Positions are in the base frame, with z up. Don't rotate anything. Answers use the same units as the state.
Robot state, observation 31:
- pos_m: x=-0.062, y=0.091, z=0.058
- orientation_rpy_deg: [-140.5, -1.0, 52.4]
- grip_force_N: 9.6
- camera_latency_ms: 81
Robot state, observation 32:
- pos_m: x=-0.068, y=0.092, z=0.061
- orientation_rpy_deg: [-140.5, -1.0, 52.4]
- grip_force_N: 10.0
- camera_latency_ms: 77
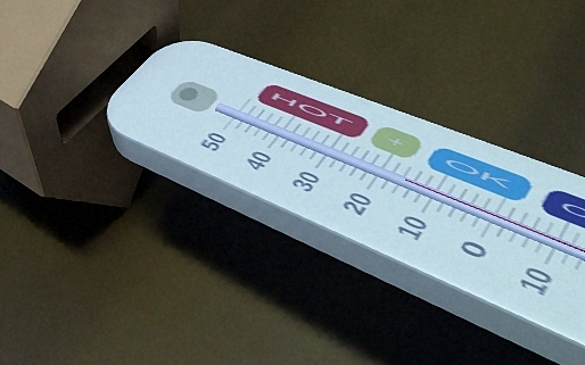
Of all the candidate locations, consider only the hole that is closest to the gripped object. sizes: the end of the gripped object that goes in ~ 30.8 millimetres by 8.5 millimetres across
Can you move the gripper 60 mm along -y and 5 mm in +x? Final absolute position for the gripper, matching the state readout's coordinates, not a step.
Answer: x=-0.063, y=0.032, z=0.061

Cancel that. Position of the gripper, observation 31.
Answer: x=-0.062, y=0.091, z=0.058
